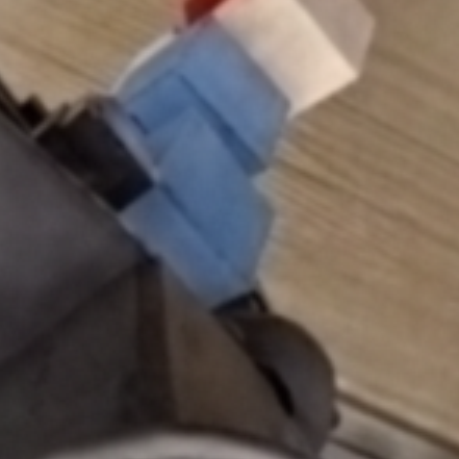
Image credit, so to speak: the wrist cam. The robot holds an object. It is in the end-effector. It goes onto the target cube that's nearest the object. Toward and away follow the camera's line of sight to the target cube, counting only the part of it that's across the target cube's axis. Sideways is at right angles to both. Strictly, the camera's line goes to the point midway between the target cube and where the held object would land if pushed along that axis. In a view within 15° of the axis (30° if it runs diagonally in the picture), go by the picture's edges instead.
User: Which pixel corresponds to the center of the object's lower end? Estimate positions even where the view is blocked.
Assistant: (181, 193)

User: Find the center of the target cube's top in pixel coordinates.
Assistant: (173, 151)

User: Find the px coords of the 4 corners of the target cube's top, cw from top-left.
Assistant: (82, 133), (174, 65), (270, 170), (172, 225)

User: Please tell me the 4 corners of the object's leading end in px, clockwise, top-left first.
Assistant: (87, 174), (195, 103), (279, 213), (168, 273)

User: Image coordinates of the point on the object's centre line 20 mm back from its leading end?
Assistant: (154, 243)

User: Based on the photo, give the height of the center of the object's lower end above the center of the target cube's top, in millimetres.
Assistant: 6.4 mm

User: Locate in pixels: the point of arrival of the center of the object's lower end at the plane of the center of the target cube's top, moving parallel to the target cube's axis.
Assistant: (190, 175)

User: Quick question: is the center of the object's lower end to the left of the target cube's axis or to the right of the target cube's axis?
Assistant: right

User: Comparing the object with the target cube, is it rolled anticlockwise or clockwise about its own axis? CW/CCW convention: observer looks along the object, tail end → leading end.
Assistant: clockwise

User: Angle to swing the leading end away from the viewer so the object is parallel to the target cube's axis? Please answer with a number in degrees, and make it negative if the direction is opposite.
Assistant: -10

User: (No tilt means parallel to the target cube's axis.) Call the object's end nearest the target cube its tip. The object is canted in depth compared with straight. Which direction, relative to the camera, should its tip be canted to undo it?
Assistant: Toward the camera

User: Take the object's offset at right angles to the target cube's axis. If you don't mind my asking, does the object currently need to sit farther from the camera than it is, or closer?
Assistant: closer

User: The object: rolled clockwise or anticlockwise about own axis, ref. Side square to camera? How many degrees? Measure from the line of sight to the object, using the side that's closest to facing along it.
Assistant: clockwise, 27 deg
